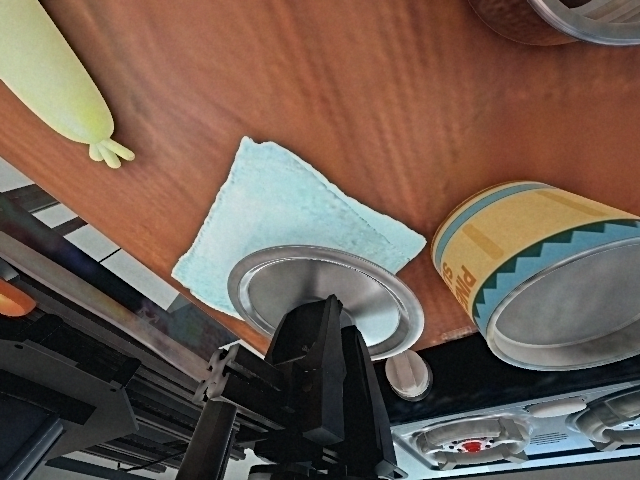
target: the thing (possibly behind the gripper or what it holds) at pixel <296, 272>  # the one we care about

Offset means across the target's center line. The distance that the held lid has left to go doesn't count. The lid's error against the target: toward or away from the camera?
Away
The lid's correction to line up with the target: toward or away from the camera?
Toward
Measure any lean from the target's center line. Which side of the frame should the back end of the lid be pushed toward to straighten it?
Right
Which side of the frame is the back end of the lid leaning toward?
Left
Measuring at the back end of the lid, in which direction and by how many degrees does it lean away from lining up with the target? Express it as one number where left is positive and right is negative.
+10°
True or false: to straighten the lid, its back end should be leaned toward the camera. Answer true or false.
true
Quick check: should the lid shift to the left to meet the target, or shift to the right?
It should shift to the left.
